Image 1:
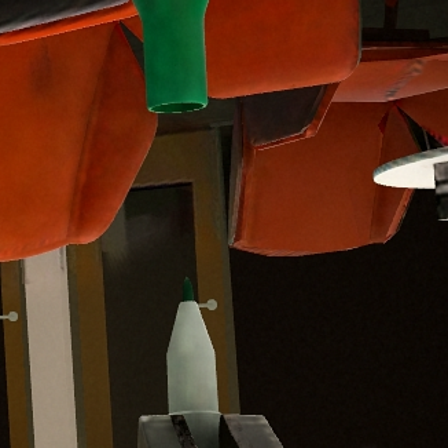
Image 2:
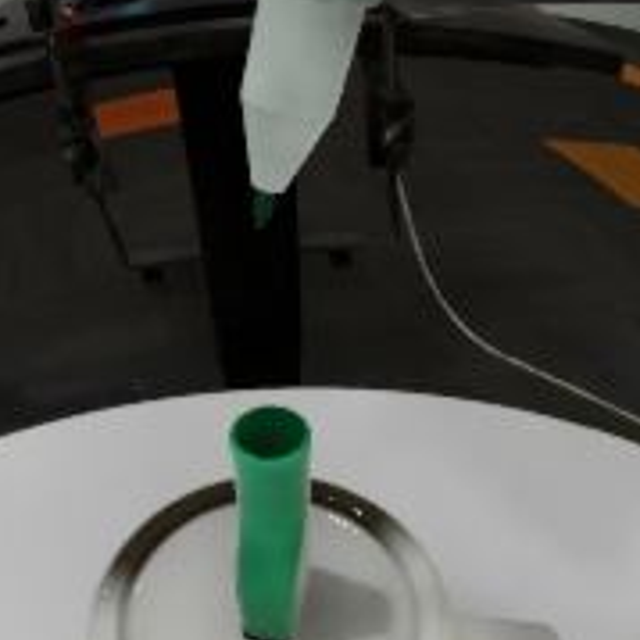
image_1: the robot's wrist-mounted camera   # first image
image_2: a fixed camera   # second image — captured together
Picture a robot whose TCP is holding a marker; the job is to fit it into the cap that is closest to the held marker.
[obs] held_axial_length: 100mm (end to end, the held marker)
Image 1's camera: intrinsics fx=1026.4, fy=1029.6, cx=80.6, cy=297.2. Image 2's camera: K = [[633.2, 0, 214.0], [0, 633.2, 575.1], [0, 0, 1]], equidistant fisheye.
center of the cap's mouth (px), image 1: [177, 107]
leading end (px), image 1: [186, 275]
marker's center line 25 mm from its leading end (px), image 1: [193, 416]
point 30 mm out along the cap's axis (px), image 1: [186, 277]
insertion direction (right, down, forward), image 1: [-0.05, -1.00, 0.00]
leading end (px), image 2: [258, 230]
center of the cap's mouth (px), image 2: [269, 432]
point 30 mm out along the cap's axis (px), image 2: [256, 227]
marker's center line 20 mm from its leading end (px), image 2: [302, 41]
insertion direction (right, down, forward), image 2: [0.10, 0.51, 0.85]
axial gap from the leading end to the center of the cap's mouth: 30 mm
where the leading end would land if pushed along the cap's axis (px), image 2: [270, 432]
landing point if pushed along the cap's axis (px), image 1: [177, 107]
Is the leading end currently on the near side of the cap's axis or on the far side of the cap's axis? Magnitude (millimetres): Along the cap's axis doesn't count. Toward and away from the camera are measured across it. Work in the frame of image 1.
0 mm
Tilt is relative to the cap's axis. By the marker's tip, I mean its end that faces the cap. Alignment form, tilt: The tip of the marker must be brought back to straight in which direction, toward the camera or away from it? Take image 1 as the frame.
The tip must be brought back 15° toward the camera.
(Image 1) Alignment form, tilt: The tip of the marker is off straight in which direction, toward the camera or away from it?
The tip is off straight by 15° away from the camera.
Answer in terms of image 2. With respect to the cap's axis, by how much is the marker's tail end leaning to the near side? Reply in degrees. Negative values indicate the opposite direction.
0
